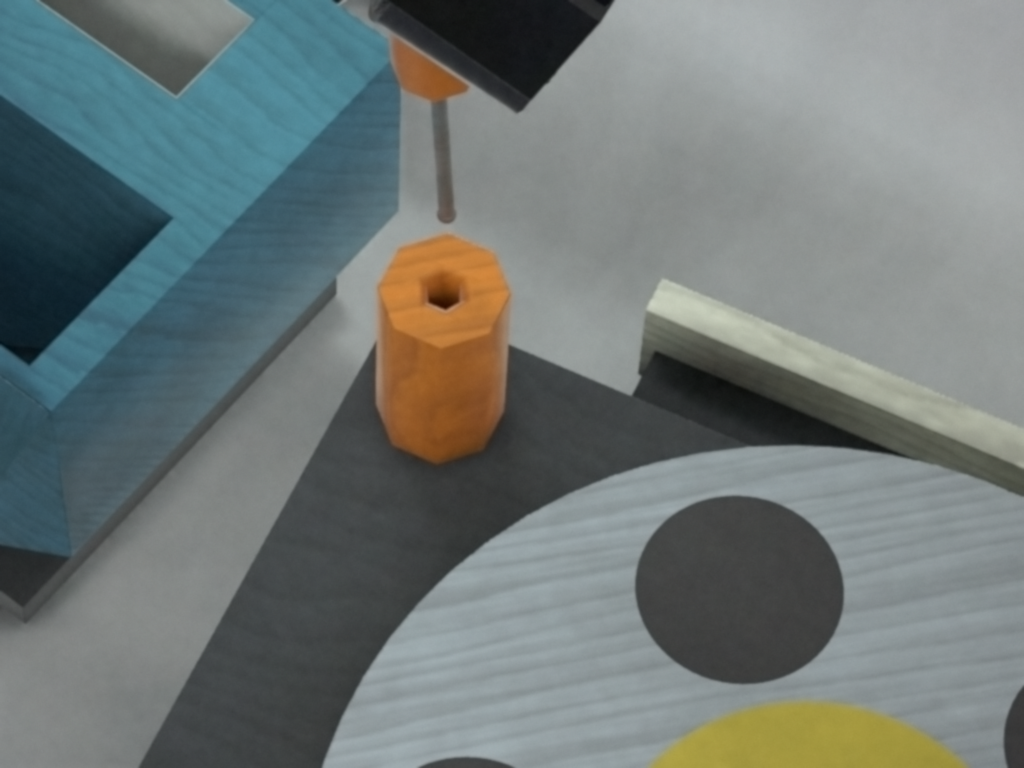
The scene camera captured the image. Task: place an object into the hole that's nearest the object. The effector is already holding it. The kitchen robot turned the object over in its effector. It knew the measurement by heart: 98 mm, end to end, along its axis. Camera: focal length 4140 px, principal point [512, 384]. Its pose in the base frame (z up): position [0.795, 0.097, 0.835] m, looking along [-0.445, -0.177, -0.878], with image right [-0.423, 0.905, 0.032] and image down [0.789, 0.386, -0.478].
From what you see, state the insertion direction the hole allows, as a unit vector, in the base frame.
[0.00, 0.00, -1.00]
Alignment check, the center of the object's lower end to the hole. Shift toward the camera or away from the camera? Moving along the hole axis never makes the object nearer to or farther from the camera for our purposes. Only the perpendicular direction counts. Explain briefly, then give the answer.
Bottom at [447, 219], hole at [444, 289]
Gap along the axis ≈ 8.4 mm
Pushed straight in, it lands at [446, 243]
Its miss has a component of 46.0 px away from the camera
Scale that way ≈ 4.88 px/mm
Offset = 46.0 / 4.88 = 9.4 mm
Answer: toward
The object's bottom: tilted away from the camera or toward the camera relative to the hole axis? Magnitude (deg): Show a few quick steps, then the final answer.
If it were straight, the object would be seen about 31° from end-on
It's seen about 32° from end-on
Its rear end leans 32 - 31 = 1° away from the camera, so its bottom points toward the camera
Answer: toward, 1°
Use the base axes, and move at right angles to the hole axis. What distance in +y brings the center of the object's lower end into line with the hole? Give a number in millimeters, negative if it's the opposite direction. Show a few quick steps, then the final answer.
Move right ≈ -0.1 mm, along [-0.40, 0.92, 0.00]
Move away from the camera ≈ -9.4 mm, along [-0.92, -0.40, 0.00]
y: -0.1 × 0.92 + -9.4 × -0.4 = 3.7 mm
Answer: 3.7
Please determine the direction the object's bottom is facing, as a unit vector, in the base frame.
[-0.01, 0.06, -1.00]
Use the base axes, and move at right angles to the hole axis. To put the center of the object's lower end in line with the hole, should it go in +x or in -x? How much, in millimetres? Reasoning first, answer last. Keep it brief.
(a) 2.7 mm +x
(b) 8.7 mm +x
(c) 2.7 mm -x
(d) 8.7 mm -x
Move right ≈ -0.1 mm, along [-0.40, 0.92, 0.00]
Move away from the camera ≈ -9.4 mm, along [-0.92, -0.40, 0.00]
x: -0.1 × -0.4 + -9.4 × -0.92 = 8.7 mm
Answer: b
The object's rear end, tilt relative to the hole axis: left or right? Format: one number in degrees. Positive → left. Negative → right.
3
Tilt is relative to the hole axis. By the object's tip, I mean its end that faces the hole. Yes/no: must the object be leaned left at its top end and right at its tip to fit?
no
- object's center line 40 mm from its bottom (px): [438, 93]
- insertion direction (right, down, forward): [-0.03, 0.48, 0.88]
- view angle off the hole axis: 30°
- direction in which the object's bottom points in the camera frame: [0.02, 0.49, 0.87]
